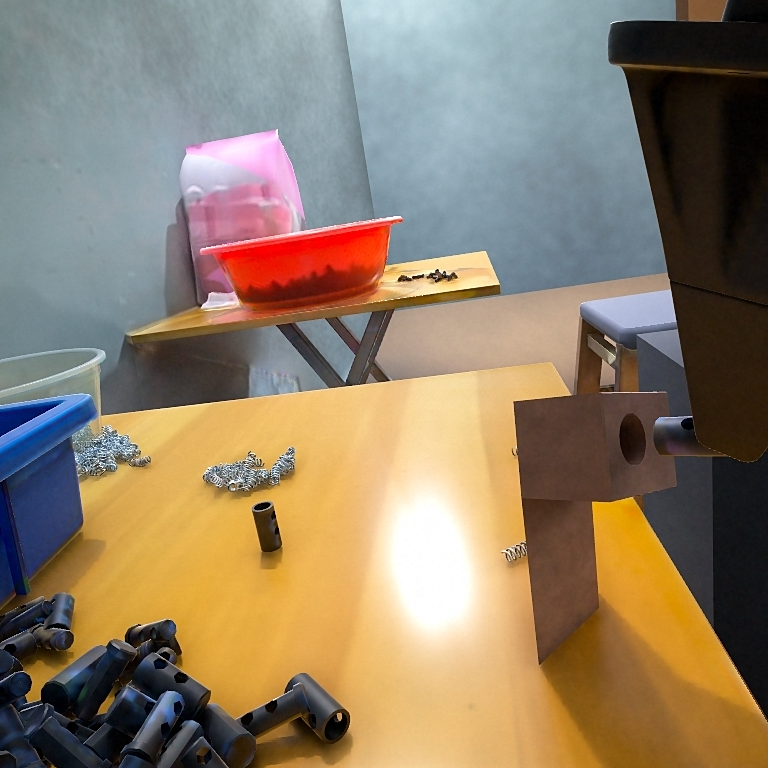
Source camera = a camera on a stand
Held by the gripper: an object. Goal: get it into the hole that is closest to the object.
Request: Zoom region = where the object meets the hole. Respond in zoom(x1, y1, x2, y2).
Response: zoom(590, 380, 710, 500)
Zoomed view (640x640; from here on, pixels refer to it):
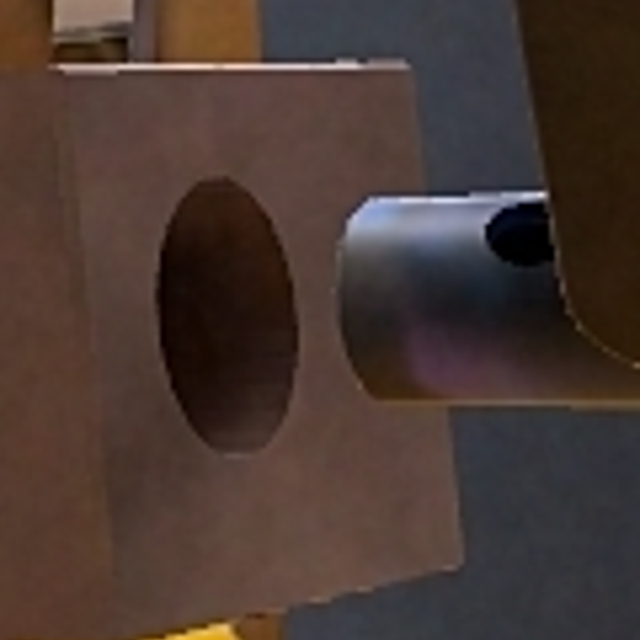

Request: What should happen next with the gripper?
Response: Tilt the object's back end 5 degrees to the near side, pivoting on its leading end. Move the object 2.5 mm to the near side. Then slide it straight in.
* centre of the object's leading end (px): (371, 302)
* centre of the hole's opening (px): (229, 317)
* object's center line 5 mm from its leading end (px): (499, 299)
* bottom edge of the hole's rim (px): (240, 459)
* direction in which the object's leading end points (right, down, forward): [-0.70, 0.08, 0.71]
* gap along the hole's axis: 4.9 mm
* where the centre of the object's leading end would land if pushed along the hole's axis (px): (258, 306)
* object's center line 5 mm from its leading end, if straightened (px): (495, 297)
